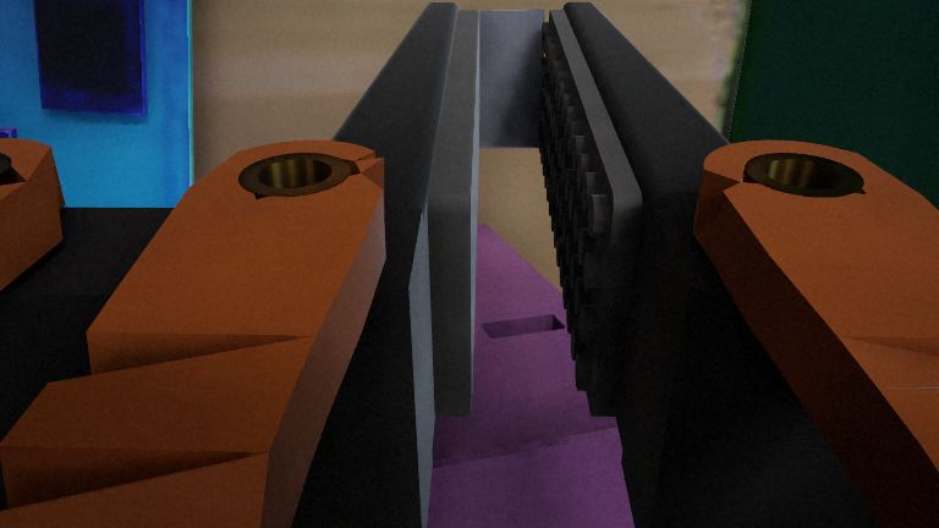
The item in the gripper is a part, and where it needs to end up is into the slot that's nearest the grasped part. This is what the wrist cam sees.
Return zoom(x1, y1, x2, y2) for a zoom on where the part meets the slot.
zoom(360, 0, 810, 450)
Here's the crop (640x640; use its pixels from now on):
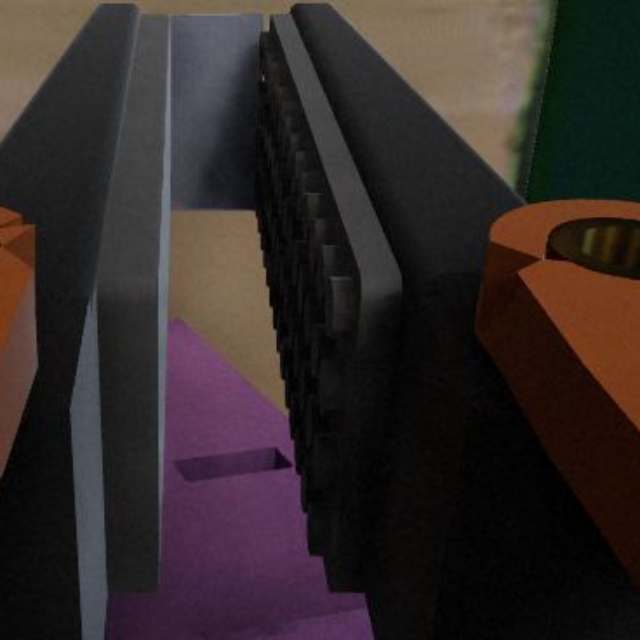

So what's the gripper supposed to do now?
Swing the part's back end 10° closer to the camera, pivoting on its leading end. Roll it 26° counterclockwise, as seen from its back end. Shift the part 2.3 mm right and 1.5 mm farther from the camera. Then push it straight in.

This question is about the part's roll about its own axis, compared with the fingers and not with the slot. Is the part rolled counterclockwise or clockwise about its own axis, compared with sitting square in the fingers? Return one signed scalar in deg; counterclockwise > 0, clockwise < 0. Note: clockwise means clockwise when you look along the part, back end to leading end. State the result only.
-9
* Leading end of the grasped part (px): (212, 210)
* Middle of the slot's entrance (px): (232, 463)
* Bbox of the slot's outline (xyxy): [171, 446, 295, 482]
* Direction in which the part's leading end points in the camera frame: [0.00, 0.99, 0.16]
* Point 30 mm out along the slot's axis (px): (233, 210)
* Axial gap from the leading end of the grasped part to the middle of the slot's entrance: 30.3 mm
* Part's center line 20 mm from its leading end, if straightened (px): (211, 13)
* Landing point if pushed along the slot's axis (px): (212, 469)
